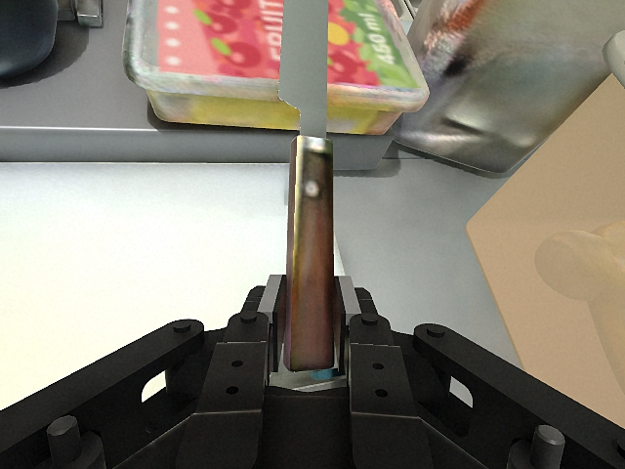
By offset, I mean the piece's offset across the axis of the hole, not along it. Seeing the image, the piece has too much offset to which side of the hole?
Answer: The left

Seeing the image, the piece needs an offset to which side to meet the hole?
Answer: The right

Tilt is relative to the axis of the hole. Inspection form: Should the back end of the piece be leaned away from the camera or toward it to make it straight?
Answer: The back end should be leaned 2° away from the camera.

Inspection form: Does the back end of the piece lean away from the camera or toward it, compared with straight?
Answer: The back end leans 2° toward the camera.

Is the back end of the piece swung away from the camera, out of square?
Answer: No

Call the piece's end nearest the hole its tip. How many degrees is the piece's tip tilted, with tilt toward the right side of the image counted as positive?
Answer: -6°
